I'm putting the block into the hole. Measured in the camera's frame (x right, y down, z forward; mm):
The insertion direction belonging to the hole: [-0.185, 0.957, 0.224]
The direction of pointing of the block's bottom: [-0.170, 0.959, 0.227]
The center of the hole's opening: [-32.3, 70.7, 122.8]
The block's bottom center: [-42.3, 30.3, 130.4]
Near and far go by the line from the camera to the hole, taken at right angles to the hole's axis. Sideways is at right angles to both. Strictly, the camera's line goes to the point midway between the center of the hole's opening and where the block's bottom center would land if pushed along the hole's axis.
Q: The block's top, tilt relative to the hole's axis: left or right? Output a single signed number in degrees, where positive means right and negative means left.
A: -1
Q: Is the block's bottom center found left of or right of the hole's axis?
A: left
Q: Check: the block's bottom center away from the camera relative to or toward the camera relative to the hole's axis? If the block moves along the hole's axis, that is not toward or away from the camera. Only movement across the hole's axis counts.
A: away
